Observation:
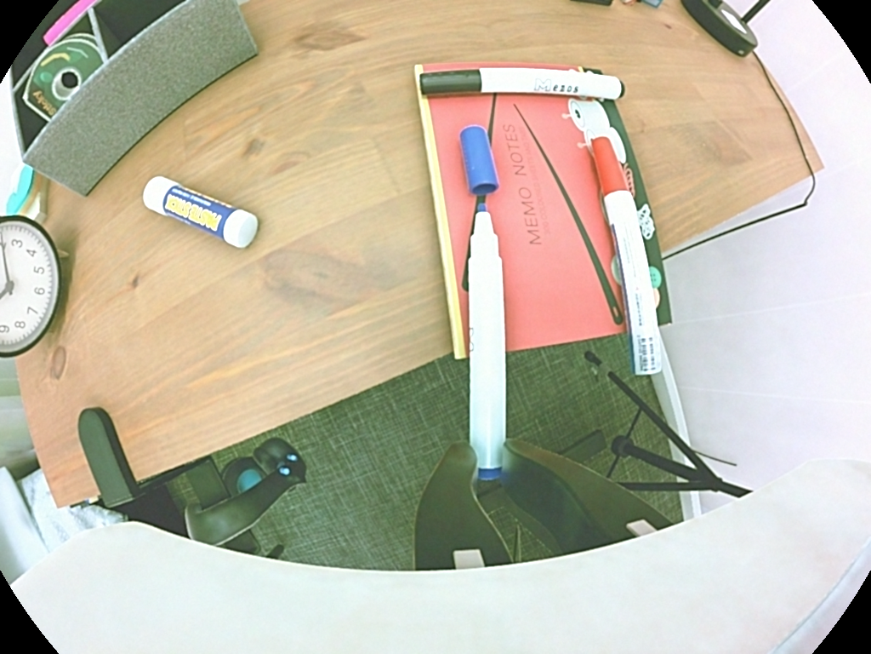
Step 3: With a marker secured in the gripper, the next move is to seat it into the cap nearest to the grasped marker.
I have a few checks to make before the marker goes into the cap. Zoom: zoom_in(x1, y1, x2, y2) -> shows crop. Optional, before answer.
zoom_in(420, 150, 520, 250)
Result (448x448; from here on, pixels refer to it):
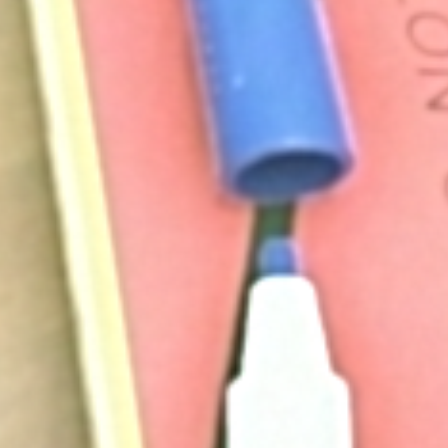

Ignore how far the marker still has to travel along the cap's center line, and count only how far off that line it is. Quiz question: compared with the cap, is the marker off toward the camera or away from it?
Away from it

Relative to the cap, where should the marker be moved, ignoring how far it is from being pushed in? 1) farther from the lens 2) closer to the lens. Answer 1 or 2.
2
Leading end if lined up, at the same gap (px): (300, 235)
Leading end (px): (279, 244)

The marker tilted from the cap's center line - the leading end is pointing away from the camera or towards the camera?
Away
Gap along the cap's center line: 7 mm
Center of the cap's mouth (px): (288, 174)
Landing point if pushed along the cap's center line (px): (267, 184)
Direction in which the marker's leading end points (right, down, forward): [0.00, -0.99, 0.16]

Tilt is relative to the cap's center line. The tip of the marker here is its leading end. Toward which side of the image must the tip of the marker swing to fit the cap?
Left

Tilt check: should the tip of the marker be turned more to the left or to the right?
left
